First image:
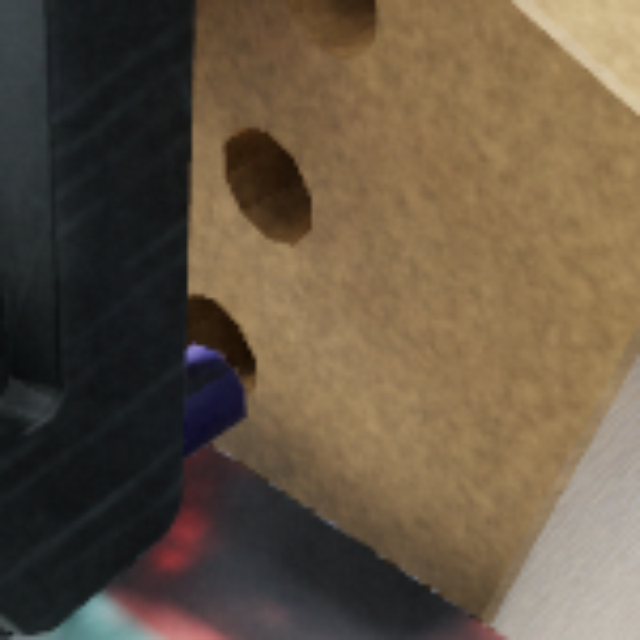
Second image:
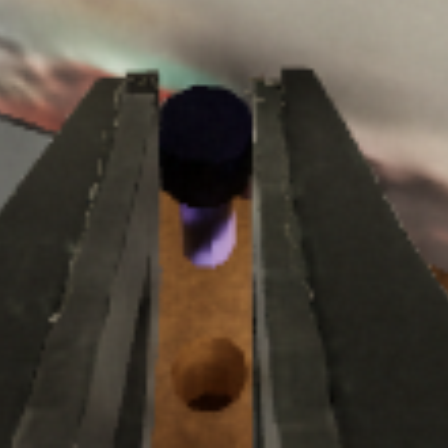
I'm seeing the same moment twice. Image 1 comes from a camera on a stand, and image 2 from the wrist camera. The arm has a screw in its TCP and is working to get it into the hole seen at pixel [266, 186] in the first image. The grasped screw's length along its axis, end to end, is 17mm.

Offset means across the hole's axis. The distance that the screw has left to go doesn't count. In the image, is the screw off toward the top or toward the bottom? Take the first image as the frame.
Bottom
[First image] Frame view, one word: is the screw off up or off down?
down
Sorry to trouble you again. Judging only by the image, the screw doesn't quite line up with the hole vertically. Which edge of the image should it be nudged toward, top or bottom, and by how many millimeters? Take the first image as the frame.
Top, 7.6 mm
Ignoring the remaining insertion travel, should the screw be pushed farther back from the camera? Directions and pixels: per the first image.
No.
